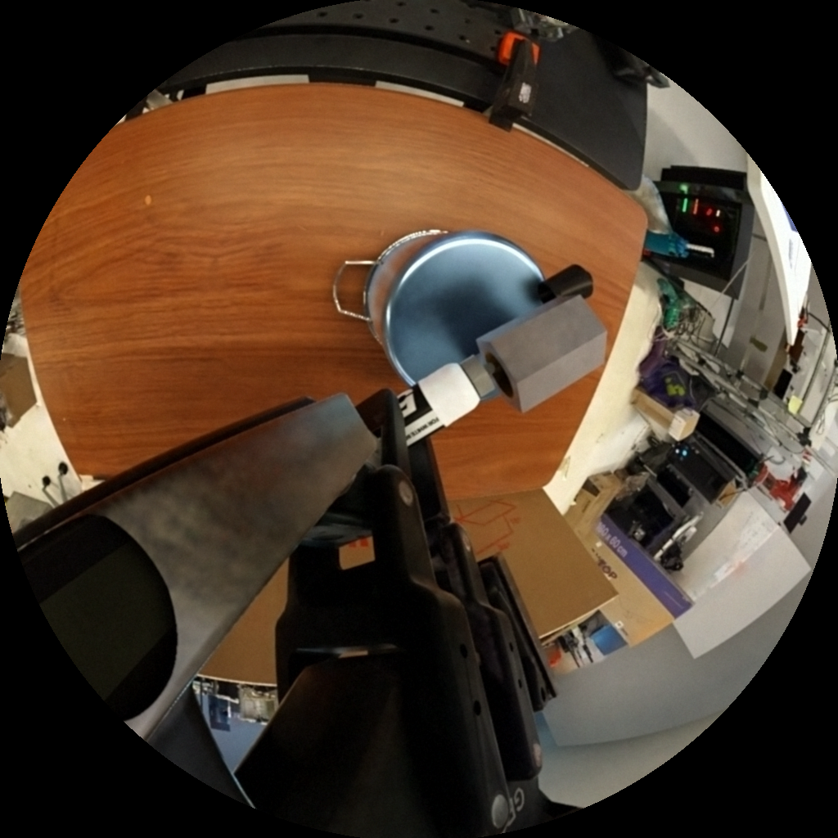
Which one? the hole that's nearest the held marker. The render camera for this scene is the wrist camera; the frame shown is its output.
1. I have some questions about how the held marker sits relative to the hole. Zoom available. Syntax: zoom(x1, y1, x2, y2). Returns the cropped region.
zoom(340, 290, 550, 500)
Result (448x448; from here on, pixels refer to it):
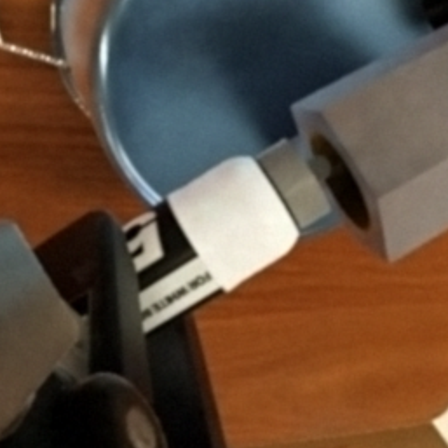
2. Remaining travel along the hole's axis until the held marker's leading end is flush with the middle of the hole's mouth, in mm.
1.0 mm
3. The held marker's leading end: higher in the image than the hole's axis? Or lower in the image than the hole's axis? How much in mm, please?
higher, 3.5 mm
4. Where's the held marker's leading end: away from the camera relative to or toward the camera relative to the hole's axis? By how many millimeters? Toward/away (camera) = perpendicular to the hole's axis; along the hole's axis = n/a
toward, 4.4 mm
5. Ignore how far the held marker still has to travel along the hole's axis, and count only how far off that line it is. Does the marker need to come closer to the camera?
No.
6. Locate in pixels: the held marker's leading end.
(328, 161)
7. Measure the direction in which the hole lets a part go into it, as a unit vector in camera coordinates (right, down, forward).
[0.87, -0.49, -0.06]
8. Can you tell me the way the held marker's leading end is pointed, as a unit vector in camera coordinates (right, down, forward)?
[0.84, -0.52, -0.16]
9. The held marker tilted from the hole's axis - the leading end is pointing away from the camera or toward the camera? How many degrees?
toward, 6 degrees
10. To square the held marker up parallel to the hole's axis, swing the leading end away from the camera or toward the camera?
away
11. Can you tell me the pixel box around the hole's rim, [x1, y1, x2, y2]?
[309, 131, 370, 231]
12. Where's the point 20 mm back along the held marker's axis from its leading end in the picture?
(217, 231)
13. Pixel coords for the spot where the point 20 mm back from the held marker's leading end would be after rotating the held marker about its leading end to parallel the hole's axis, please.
(214, 225)
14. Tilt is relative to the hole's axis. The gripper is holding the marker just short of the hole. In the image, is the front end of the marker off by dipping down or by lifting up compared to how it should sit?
up
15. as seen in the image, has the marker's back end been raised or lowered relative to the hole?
it's been lowered.
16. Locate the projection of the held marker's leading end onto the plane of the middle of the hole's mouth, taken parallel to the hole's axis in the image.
(334, 158)
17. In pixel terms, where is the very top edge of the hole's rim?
(311, 132)
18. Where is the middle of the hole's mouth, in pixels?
(339, 181)
